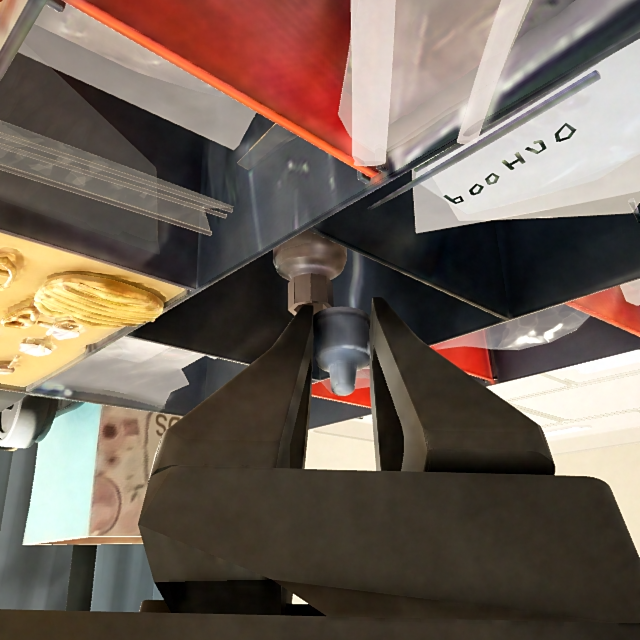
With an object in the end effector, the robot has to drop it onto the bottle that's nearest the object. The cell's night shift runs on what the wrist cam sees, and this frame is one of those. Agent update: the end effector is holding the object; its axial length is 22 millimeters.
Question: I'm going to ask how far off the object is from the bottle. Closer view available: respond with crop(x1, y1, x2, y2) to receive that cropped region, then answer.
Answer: crop(260, 260, 450, 450)
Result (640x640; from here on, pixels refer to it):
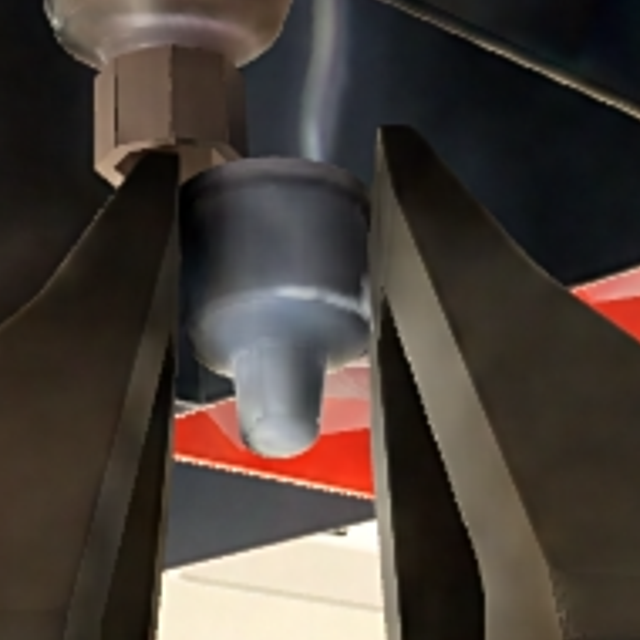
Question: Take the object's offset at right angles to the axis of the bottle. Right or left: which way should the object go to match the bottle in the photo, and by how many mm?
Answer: Left, 8.2 mm
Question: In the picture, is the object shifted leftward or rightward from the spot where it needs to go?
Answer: It's shifted rightward.
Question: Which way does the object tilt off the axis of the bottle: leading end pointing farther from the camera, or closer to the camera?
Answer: Farther
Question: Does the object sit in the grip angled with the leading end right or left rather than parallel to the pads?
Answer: Left
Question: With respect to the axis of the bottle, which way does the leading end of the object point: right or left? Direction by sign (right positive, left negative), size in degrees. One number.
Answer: +1
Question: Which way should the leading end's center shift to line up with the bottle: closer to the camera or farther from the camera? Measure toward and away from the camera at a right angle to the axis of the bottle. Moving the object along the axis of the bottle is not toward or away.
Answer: Closer
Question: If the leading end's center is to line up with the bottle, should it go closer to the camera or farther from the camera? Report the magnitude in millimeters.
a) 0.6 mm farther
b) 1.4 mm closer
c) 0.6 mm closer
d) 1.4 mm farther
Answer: b
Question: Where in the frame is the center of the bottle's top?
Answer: [172, 167]
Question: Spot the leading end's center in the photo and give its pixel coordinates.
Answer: [271, 205]
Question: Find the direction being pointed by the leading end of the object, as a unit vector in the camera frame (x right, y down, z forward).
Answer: [-0.01, -0.86, 0.50]
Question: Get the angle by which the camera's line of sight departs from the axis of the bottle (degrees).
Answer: 67°
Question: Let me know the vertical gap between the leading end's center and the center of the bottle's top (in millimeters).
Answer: 3.2 mm
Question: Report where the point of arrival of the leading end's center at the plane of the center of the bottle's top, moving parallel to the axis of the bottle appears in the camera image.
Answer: [269, 170]
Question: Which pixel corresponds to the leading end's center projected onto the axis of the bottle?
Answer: [173, 202]
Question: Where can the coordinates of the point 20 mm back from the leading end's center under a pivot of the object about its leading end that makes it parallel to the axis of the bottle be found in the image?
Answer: [282, 436]
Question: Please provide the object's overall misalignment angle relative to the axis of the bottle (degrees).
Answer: 8°
